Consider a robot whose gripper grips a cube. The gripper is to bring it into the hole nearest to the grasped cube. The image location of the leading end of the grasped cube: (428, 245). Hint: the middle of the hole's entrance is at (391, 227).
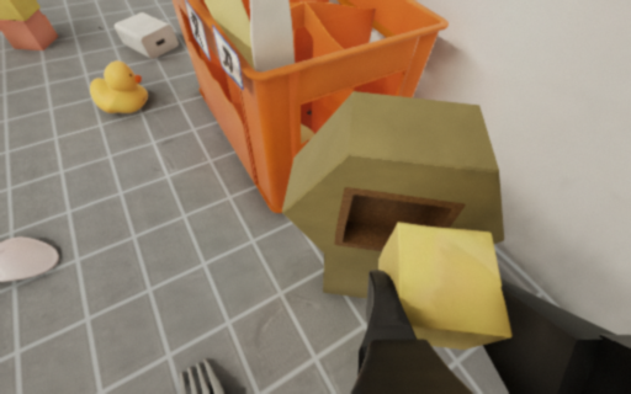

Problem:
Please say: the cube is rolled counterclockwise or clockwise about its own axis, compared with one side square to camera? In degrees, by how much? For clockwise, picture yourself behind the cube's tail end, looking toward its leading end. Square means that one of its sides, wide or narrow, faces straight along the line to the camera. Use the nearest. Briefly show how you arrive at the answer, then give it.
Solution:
Across its leading end, its midline runs from (386, 241) to (471, 250)
Square to the camera, that would run from (385, 247) to (475, 243)
So it's rolled about 22° clockwise
=> 22° clockwise
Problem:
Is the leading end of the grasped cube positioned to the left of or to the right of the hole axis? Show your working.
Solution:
Leading end at (428, 245), hole at (391, 227)
Gap along the axis ≈ 9.8 mm
Pushed straight in, it lands at (426, 224)
Its miss has a component of 34.9 px right
Scale that way ≈ 2.41 px/mm
Offset = 34.9 / 2.41 = 14.5 mm
=> right
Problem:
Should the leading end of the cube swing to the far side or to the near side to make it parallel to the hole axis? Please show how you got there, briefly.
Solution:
If it were straight, the cube would be seen about 63° from end-on
It's seen about 66° from end-on
Its tail end leans 66 - 63 = 3° to the far side, so its leading end points to the near side
=> far side
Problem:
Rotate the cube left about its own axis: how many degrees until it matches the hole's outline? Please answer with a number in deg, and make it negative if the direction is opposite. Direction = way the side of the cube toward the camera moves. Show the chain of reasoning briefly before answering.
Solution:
Across its leading end, its midline runs from (386, 241) to (471, 250)
Matched to the hole, that would run from (385, 241) to (471, 250)
So it's rolled about 0°
=> 0
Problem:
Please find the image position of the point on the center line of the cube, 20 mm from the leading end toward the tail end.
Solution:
(433, 295)
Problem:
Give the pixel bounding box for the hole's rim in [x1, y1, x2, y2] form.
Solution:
[341, 194, 455, 252]
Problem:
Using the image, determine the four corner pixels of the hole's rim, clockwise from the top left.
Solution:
(353, 194), (455, 207), (421, 252), (341, 242)
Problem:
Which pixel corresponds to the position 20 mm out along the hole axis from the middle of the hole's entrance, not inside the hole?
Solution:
(392, 270)
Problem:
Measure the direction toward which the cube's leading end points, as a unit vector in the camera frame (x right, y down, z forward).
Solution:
[0.10, -0.84, 0.53]
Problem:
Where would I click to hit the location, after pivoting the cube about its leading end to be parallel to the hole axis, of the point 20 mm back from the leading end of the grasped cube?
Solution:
(433, 294)
